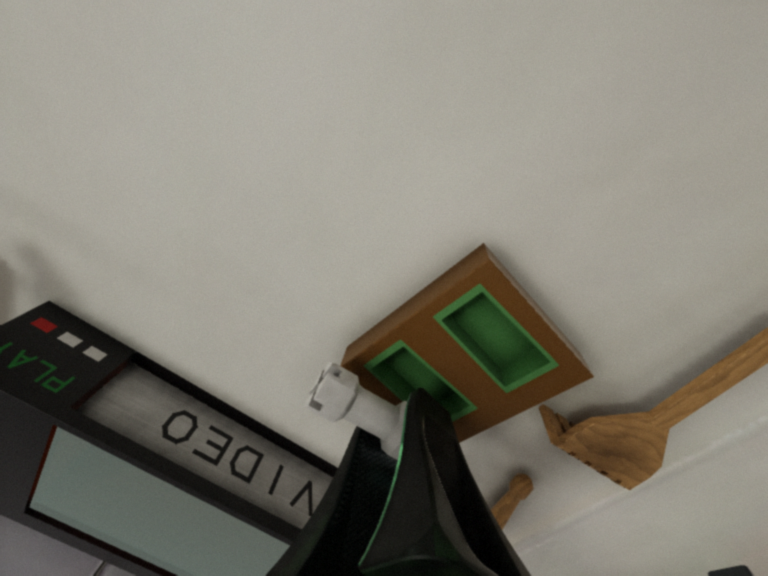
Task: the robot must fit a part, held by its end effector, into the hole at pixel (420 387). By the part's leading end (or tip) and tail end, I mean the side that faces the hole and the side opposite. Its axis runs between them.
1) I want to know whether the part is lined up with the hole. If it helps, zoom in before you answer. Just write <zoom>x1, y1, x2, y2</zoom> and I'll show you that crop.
<zoom>190, 160, 510, 480</zoom>
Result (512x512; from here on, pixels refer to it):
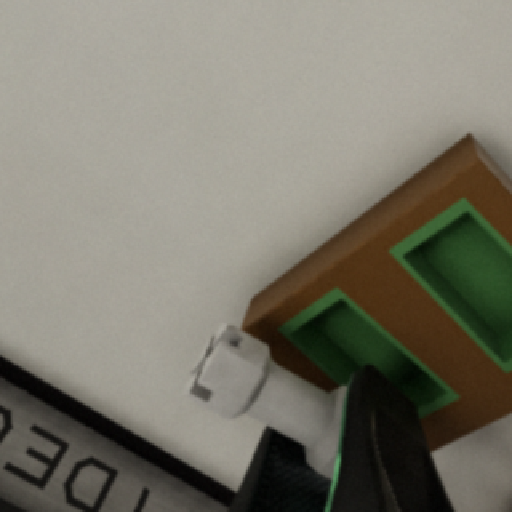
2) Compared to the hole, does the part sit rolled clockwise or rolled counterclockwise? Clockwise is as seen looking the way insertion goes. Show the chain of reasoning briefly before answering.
Across its leading end, its midline runs from (217, 328) to (354, 405)
Matched to the hole, that would run from (227, 318) to (342, 414)
So it's rolled about 13° counterclockwise
Answer: counterclockwise
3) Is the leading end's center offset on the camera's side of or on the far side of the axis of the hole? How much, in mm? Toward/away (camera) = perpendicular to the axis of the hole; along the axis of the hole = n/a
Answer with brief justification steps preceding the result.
Leading end at (287, 368), hole at (368, 364)
Gap along the axis ≈ 12.5 mm
Pushed straight in, it lands at (294, 337)
Its miss has a component of 15.5 px towards the camera
Scale that way ≈ 2.54 px/mm
Offset = 15.5 / 2.54 = 6.1 mm
Answer: camera's side, 6.1 mm
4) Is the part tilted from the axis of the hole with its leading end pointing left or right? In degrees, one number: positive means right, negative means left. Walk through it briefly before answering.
Leading end at (287, 368)
20 mm back along its center line: (274, 427)
If it were straight, that would be at (273, 427)
The difference has a component of 0.8 px right
At about 4.08 px/mm, that's 0.8 / 4.08 = 0.2 mm
Its tail end leans asin(0.2 / 20) = 1° that way, so its leading end points left
Answer: -1
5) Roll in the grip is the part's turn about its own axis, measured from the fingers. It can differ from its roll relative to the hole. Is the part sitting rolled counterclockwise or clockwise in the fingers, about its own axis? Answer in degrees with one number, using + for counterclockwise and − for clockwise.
15
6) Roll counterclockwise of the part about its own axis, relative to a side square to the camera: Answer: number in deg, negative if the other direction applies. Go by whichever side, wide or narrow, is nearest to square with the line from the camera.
-23
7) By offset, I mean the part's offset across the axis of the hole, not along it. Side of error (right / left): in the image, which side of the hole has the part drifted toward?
Left
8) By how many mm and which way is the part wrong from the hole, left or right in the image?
22.7 mm left
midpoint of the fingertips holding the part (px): (346, 414)
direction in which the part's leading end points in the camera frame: [0.12, -0.48, 0.87]
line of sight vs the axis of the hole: 44°
